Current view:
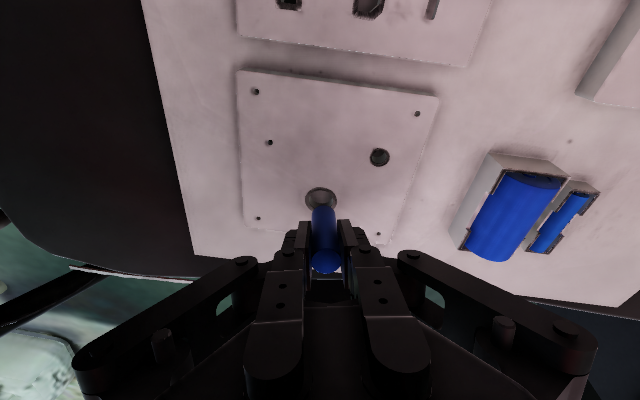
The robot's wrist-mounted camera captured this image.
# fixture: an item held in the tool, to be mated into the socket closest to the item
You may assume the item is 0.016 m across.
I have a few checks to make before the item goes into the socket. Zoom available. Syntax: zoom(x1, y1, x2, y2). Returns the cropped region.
zoom(270, 160, 390, 280)
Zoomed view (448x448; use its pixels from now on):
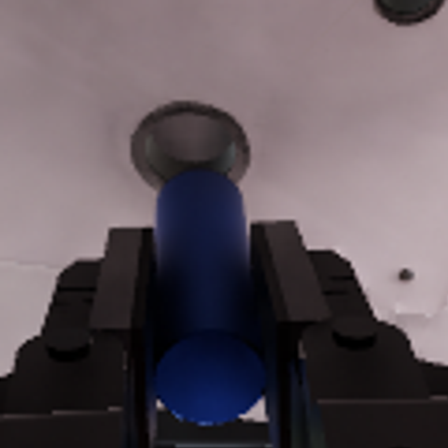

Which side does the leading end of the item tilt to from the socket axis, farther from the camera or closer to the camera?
Farther

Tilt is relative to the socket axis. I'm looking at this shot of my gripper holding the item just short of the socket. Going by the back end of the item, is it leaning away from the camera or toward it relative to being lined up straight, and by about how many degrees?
Toward the camera, 9.9°

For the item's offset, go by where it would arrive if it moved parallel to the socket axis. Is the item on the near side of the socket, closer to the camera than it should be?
No

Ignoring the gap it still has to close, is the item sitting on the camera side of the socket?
No

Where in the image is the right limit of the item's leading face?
(243, 209)

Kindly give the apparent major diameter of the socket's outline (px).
91

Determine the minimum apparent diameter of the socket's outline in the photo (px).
74

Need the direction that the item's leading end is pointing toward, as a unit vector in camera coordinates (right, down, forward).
[-0.02, -0.42, 0.91]

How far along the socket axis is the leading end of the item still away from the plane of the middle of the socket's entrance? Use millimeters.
11 mm

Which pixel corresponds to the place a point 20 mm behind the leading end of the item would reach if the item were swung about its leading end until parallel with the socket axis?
(193, 282)

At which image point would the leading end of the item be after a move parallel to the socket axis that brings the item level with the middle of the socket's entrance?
(202, 172)

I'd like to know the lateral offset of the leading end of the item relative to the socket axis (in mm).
5
